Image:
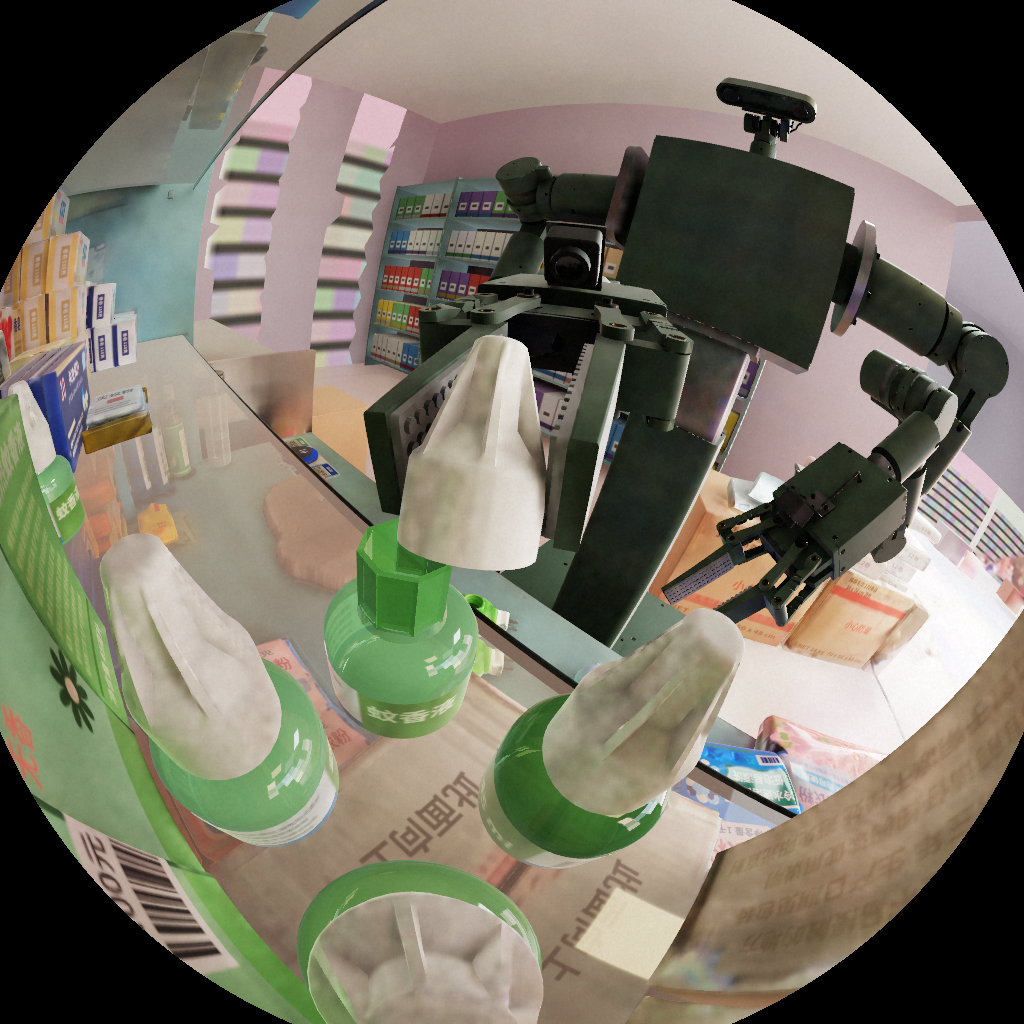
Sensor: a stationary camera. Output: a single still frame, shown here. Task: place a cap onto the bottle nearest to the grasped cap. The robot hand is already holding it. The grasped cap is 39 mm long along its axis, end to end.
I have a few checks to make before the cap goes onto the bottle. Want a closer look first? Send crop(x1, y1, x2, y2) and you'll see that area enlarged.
crop(220, 290, 630, 700)
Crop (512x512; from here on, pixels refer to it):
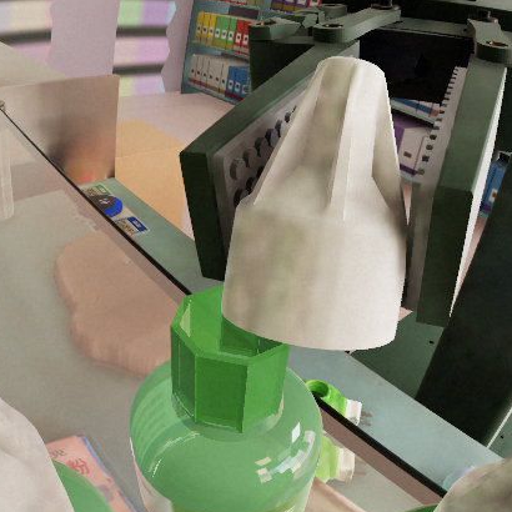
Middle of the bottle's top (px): (233, 321)
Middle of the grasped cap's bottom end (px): (308, 319)
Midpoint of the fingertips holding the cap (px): (321, 229)
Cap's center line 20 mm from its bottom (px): (329, 189)
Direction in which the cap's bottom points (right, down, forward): [-0.18, 0.97, 0.18]
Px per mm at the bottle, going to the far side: 3.7
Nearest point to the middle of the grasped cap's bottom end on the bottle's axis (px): (236, 289)
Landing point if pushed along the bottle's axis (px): (301, 351)

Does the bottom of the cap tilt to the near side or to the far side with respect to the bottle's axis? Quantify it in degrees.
21° to the near side

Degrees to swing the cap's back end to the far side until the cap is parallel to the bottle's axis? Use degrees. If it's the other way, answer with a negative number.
-21

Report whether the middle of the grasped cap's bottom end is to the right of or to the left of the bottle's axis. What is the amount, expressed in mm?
11.9 mm right

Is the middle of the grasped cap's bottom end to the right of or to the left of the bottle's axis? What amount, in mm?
11.9 mm right

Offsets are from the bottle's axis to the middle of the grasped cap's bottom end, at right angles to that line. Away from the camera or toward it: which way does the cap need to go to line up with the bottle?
away

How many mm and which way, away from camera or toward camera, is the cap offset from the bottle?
4.9 mm toward the camera.
